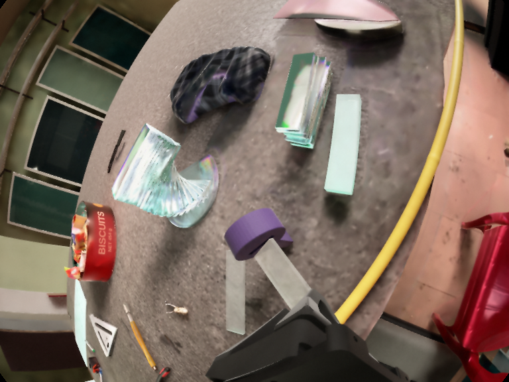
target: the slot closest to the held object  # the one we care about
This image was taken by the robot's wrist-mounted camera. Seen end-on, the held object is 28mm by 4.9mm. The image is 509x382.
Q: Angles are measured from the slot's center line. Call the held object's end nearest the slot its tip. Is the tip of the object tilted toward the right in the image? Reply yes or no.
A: no
